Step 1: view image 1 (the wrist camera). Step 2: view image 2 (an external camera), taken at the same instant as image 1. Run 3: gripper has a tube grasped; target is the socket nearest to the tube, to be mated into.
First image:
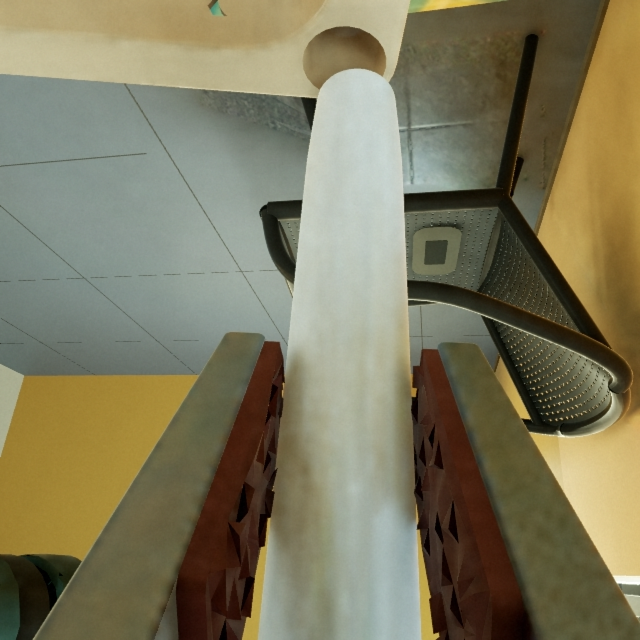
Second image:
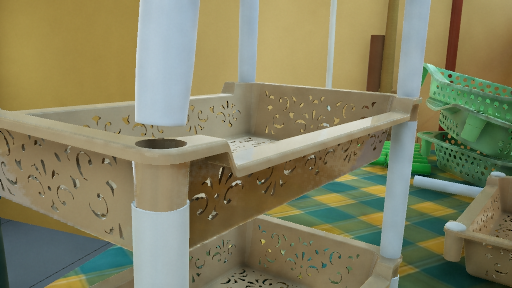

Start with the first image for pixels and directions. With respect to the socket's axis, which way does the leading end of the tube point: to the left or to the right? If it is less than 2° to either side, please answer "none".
none
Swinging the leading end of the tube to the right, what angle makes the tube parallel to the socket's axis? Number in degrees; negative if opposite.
0.2
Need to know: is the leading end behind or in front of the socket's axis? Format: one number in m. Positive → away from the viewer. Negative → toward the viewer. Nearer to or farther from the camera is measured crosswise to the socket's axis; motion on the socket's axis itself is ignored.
0.0031
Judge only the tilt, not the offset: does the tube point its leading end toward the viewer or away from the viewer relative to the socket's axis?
away
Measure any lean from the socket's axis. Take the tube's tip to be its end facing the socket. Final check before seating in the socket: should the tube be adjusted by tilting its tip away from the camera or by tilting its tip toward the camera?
It should be adjusted by tilting its tip 7.1° toward the camera.
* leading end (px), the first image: (356, 102)
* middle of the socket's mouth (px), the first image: (344, 63)
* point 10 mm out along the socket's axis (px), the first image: (342, 101)
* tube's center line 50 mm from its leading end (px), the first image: (349, 321)
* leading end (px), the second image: (160, 123)
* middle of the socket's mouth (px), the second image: (161, 143)
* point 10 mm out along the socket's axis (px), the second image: (161, 112)
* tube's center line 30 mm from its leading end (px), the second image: (168, 22)
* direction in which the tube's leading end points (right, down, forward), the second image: [-0.10, 0.99, 0.10]
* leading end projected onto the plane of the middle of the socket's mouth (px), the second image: (160, 146)
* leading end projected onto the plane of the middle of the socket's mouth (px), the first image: (357, 76)
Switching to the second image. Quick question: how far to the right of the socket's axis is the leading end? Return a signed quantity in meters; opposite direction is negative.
-0.0002
